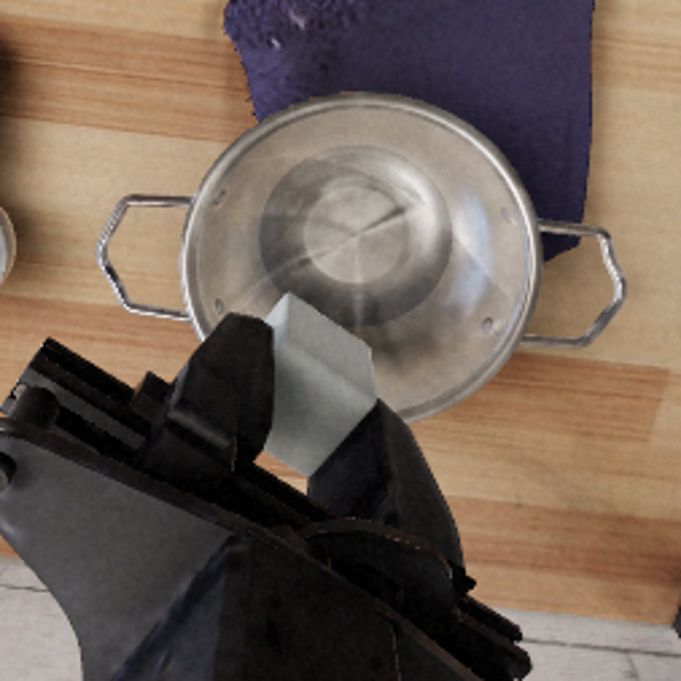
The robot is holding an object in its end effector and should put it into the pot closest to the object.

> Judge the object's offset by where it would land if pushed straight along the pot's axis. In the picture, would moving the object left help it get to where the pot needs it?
No
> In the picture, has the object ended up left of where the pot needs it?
Yes
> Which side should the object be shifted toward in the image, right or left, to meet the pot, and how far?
Right, 16.0 mm
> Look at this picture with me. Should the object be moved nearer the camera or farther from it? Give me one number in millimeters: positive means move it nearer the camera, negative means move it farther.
+4.8 mm
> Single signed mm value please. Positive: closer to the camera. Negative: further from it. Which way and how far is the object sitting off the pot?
-4.8
